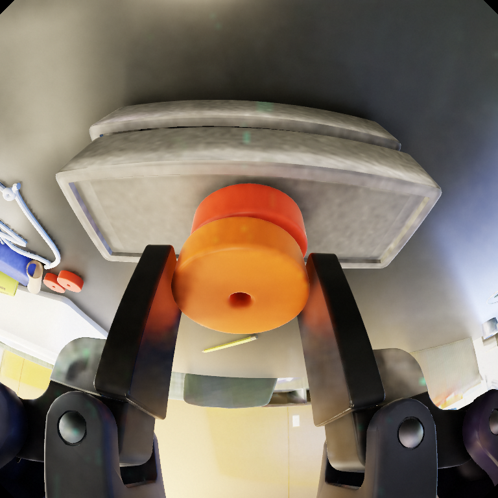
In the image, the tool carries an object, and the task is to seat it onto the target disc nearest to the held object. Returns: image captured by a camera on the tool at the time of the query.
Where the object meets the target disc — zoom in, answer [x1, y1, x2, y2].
[140, 120, 360, 340]
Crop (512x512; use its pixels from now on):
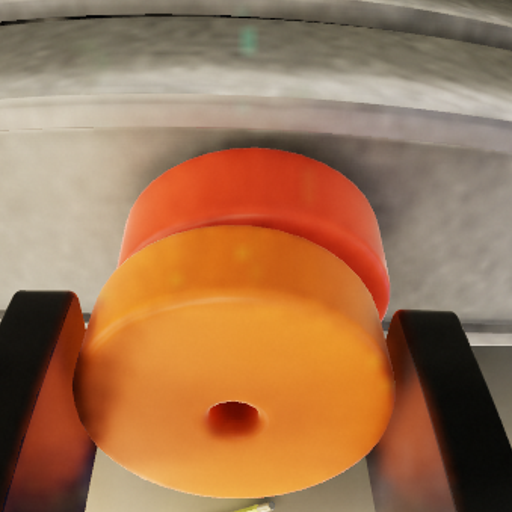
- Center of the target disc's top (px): [251, 316]
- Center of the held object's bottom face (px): [235, 344]
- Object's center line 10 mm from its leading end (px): [233, 410]
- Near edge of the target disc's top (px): [256, 214]
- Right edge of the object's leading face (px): [377, 345]
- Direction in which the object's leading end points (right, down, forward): [-0.01, -0.64, 0.77]
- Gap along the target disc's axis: 3.9 mm
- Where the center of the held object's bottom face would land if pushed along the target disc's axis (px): [236, 317]
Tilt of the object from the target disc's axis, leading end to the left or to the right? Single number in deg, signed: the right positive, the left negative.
0
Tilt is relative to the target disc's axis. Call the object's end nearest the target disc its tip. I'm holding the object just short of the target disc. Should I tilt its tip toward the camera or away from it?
Toward the camera.
